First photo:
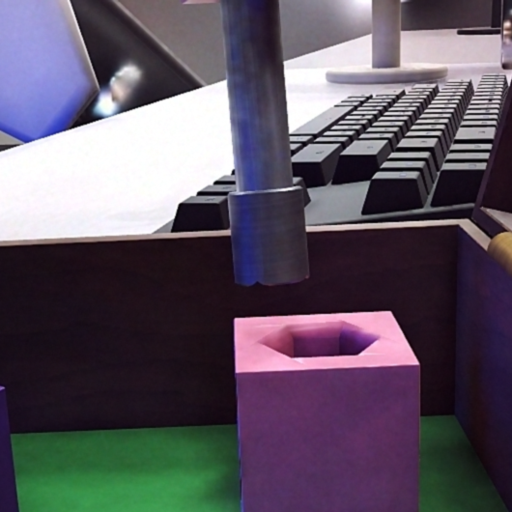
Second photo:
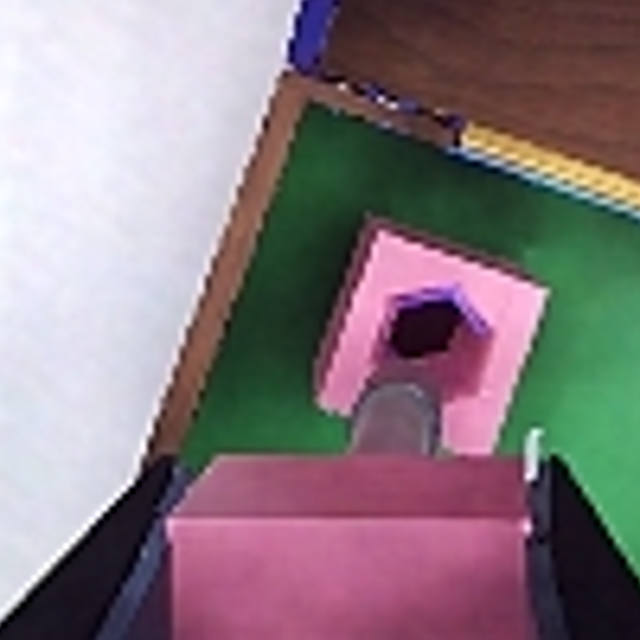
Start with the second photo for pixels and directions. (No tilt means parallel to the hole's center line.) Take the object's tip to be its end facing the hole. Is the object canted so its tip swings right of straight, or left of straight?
Right

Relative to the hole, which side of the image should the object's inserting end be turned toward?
Left

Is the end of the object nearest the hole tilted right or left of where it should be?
right

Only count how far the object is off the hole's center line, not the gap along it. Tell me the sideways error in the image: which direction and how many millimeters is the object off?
Left, 5 mm

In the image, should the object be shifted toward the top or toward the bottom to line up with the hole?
Toward the top

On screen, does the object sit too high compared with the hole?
No
